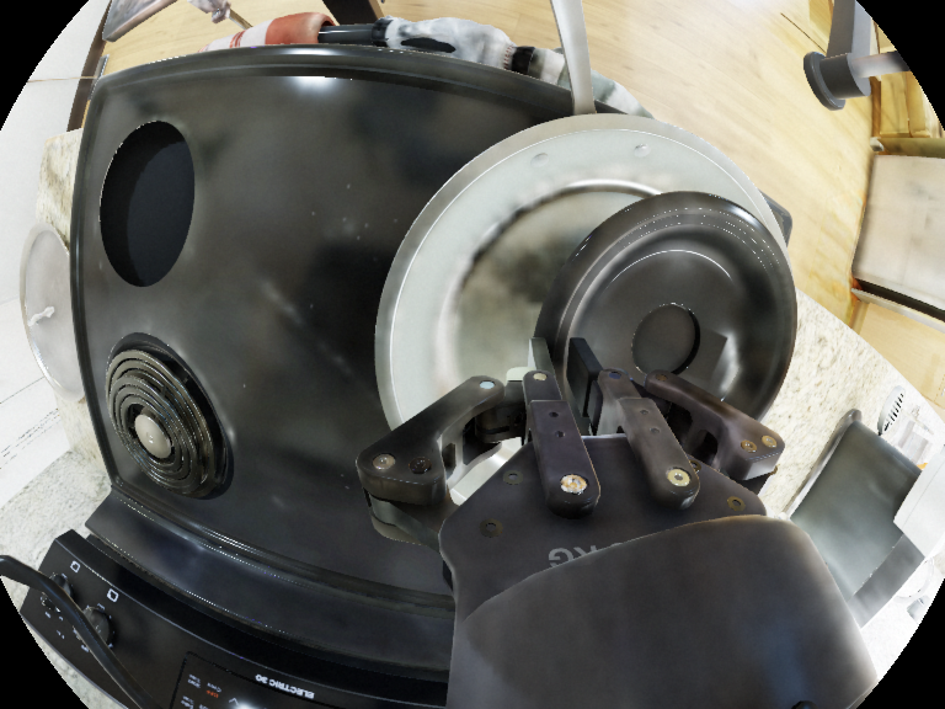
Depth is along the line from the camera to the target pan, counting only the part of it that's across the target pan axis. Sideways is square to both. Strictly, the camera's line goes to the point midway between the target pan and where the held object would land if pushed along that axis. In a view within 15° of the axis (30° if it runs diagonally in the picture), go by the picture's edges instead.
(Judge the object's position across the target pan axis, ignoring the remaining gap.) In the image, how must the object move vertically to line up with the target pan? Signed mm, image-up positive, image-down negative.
-24.5 mm

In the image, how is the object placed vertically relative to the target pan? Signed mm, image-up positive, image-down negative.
+24.5 mm

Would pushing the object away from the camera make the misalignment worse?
Yes
